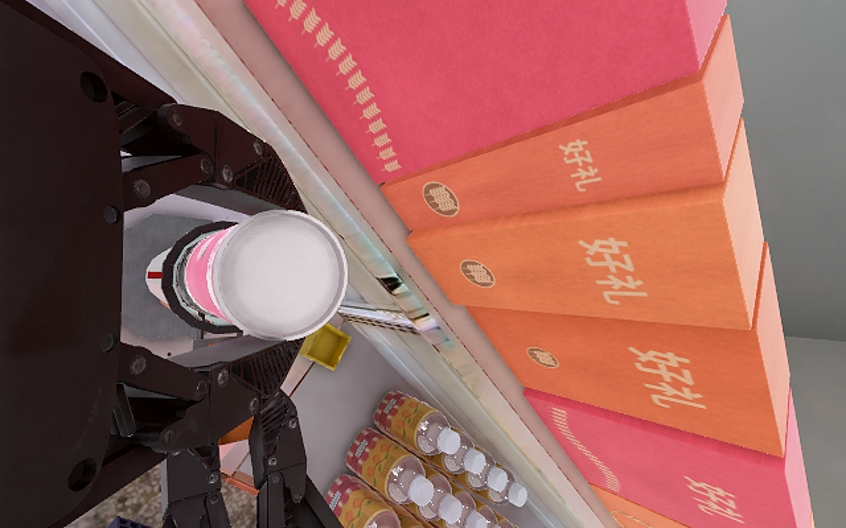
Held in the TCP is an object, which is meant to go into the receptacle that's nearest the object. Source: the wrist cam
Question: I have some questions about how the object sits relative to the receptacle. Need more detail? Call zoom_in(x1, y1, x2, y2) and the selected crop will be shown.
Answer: zoom_in(140, 170, 370, 400)
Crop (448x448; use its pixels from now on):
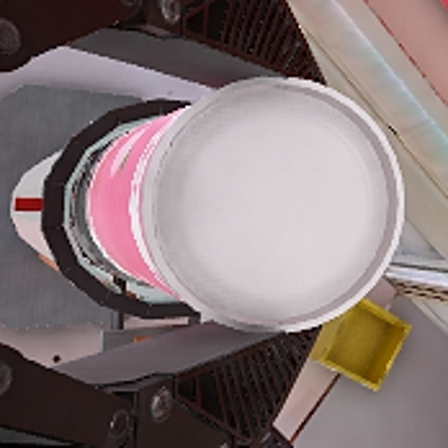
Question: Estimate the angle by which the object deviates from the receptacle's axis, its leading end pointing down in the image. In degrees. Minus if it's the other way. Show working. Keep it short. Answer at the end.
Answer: Leading end at [186, 202]
50 mm back along its center line: [224, 202]
If it were straight, that would be at [226, 201]
The difference has a component of 1.2 px down in the image
At about 3.31 px/mm, that's 1.2 / 3.31 = 0.4 mm
Its rear end leans asin(0.4 / 50) = 0° that way
=> 0
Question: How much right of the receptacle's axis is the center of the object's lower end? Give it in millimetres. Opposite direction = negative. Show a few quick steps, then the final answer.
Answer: Leading end at [186, 202], receptacle at [177, 209]
Gap along the axis ≈ 0.8 mm
Pushed straight in, it lands at [185, 202]
Its miss has a component of 8.8 px right
Scale that way ≈ 3.1 px/mm
Offset = 8.8 / 3.1 = 2.8 mm
=> 2.8
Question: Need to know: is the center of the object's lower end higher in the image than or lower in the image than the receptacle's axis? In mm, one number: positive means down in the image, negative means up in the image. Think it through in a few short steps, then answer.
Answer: Leading end at [186, 202], receptacle at [177, 209]
Gap along the axis ≈ 0.8 mm
Pushed straight in, it lands at [185, 202]
Its miss has a component of 7.0 px up in the image
Scale that way ≈ 2.8 px/mm
Offset = 7.0 / 2.8 = 2.5 mm
=> -2.5
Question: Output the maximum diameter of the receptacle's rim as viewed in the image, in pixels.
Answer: 206 px
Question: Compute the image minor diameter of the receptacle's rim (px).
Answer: 184 px
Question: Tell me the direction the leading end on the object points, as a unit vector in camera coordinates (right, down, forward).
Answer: [-0.63, 0.02, 0.77]
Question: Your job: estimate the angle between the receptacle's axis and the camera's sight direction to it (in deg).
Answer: 12°
